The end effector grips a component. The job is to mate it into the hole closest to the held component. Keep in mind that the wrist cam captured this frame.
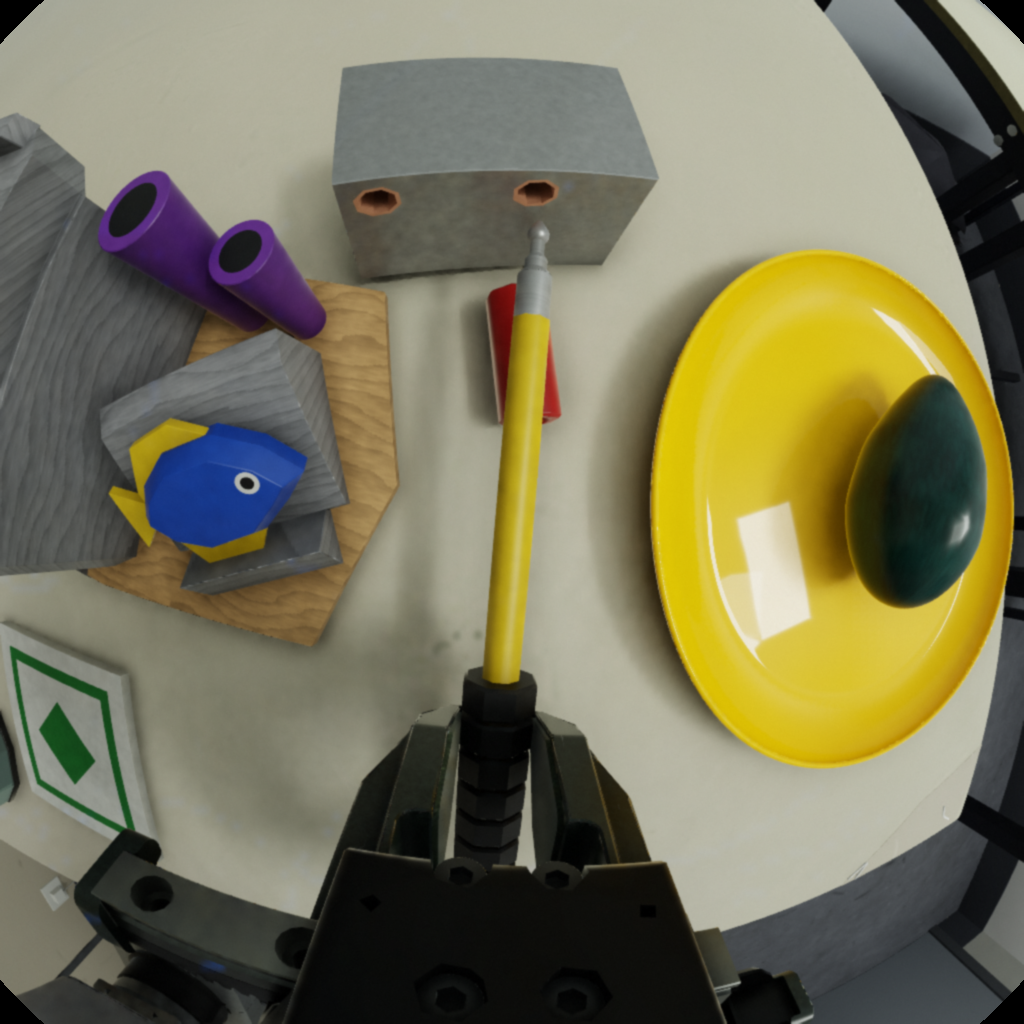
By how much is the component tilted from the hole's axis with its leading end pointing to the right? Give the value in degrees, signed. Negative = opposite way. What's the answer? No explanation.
12
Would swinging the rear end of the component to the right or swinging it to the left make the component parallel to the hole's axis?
right
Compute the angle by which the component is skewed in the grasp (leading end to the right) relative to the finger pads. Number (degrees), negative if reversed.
0
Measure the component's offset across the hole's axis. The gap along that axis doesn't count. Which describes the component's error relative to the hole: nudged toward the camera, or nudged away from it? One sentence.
It's nudged away from the camera.
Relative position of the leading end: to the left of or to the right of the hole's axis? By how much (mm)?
left, 0.5 mm
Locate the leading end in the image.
(539, 221)
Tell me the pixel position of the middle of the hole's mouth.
(536, 193)
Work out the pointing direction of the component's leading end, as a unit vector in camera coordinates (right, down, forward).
[0.09, -1.00, -0.02]
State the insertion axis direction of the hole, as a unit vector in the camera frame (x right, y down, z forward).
[-0.12, -0.99, 0.00]
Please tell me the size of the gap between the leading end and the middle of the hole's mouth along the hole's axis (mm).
8.3 mm
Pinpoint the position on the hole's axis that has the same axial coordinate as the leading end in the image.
(540, 216)
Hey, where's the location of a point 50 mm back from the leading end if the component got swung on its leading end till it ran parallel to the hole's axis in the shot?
(567, 395)
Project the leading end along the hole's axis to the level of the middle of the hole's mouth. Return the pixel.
(535, 198)
